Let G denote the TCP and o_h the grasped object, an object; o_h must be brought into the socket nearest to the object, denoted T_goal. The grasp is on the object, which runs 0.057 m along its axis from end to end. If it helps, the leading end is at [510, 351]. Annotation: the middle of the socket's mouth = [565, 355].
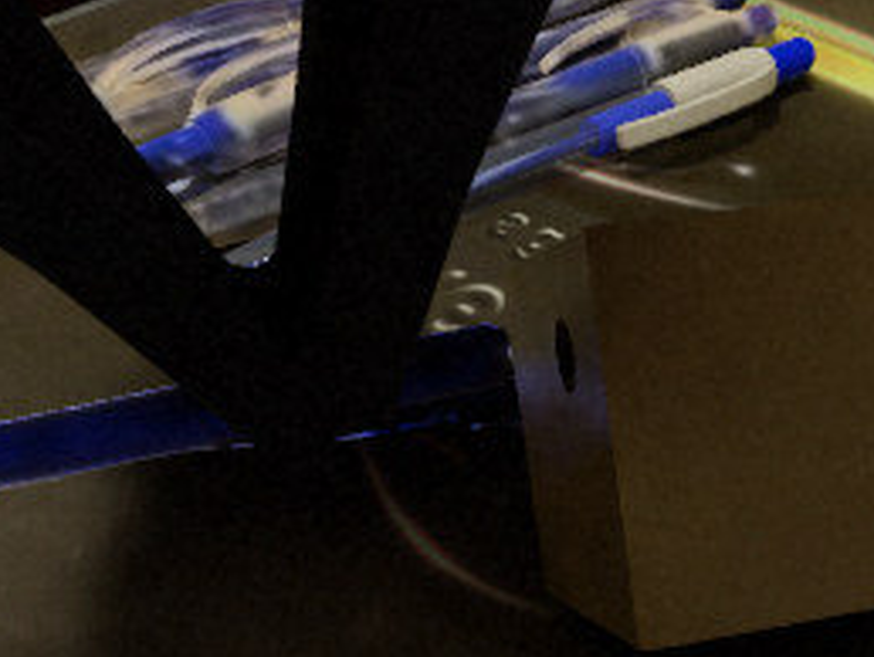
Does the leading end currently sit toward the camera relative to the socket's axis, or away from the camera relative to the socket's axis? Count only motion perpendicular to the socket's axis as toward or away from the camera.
Away
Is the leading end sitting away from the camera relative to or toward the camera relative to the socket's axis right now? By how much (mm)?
Away, 10 mm
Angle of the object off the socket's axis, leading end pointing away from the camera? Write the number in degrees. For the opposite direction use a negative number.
-3
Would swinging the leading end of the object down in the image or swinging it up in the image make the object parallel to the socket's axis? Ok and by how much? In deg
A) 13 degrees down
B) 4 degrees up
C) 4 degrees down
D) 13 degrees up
C
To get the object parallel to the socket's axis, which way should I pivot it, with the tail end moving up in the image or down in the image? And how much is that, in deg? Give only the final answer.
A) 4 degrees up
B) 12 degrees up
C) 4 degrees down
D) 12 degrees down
A
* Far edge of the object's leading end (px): [506, 351]
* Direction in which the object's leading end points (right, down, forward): [0.96, -0.23, 0.16]
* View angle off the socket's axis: 77 degrees
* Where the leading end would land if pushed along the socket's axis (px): [543, 346]
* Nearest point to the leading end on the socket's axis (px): [529, 360]
